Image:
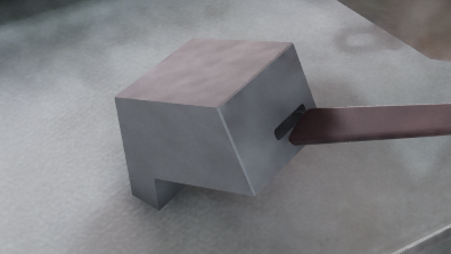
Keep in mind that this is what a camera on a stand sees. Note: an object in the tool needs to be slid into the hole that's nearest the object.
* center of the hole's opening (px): (290, 121)
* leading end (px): (296, 127)
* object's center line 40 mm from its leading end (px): (408, 121)
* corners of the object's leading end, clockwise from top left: (304, 108), (308, 114), (289, 146), (284, 140)
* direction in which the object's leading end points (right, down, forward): [-0.80, 0.06, 0.60]
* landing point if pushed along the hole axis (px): (287, 126)
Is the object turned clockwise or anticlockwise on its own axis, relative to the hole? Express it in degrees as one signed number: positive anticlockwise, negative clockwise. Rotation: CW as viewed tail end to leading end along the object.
12
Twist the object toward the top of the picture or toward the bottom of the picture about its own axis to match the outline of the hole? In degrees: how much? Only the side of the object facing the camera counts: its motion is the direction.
up, 12 degrees
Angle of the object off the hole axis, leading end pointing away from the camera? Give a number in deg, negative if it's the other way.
3
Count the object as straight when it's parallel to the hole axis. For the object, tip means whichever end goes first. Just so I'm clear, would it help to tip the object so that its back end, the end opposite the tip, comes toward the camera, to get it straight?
No
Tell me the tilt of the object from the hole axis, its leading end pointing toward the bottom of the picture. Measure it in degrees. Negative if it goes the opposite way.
7
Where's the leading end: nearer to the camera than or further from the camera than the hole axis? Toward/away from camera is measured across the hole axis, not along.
nearer
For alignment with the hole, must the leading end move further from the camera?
yes
